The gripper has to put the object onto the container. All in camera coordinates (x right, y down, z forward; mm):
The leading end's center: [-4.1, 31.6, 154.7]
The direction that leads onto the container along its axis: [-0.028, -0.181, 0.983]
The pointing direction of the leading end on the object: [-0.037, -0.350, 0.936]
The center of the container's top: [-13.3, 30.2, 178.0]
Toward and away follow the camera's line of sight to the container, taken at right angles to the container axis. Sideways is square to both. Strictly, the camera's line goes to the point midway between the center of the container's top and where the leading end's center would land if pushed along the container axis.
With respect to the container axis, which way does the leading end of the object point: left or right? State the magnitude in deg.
left, 1 degree
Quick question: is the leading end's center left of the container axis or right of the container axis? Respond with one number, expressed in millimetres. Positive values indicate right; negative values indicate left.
8.3
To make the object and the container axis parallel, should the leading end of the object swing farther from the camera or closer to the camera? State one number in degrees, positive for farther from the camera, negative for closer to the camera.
10
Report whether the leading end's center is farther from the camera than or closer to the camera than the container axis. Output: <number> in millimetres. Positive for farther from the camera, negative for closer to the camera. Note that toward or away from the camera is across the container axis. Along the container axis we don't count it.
-3.5
